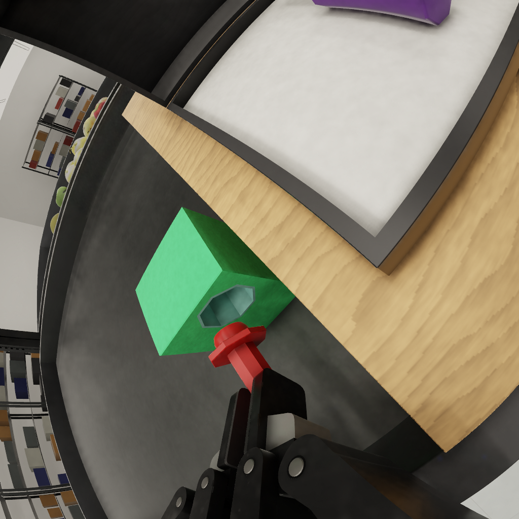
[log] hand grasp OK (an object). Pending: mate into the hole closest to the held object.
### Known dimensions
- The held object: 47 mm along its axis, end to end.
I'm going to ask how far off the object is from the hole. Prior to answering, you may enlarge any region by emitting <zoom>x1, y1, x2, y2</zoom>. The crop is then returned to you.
<zoom>130, 280, 280, 430</zoom>
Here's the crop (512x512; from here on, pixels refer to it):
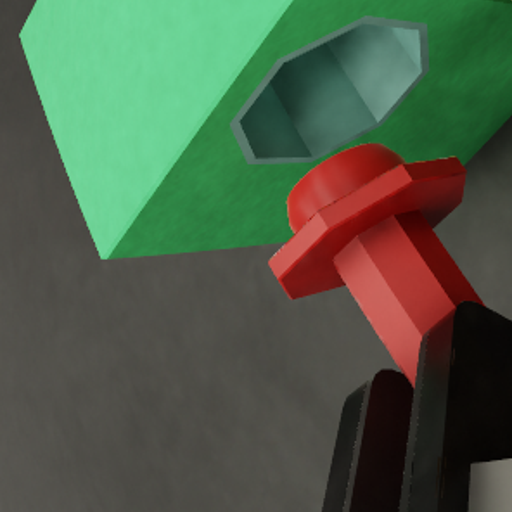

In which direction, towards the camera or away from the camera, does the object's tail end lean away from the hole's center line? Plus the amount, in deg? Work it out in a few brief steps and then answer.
If it were straight, the object would be seen about 66° from end-on
It's seen about 70° from end-on
Its tail end leans 70 - 66 = 4° away from the camera, so its leading end points towards the camera
Answer: 4 deg away

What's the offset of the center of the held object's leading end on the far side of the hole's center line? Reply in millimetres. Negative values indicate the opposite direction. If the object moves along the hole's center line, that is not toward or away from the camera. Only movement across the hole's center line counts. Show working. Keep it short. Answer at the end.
Leading end at [336, 176], hole at [335, 96]
Gap along the axis ≈ 14.2 mm
Pushed straight in, it lands at [290, 99]
Its miss has a component of 20.9 px towards the camera
Scale that way ≈ 3.31 px/mm
Offset = 20.9 / 3.31 = 6.3 mm
Answer: -6.3

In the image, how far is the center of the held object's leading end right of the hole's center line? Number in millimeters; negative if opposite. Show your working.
Leading end at [336, 176], hole at [335, 96]
Gap along the axis ≈ 14.2 mm
Pushed straight in, it lands at [290, 99]
Its miss has a component of 40.1 px left
Scale that way ≈ 6.74 px/mm
Offset = 40.1 / 6.74 = 5.9 mm
Answer: -5.9

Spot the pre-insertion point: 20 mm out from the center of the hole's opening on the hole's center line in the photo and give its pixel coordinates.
[402, 201]

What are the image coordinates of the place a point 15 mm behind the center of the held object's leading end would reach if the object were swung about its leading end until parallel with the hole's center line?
[392, 265]

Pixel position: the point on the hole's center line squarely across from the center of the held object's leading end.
[382, 169]
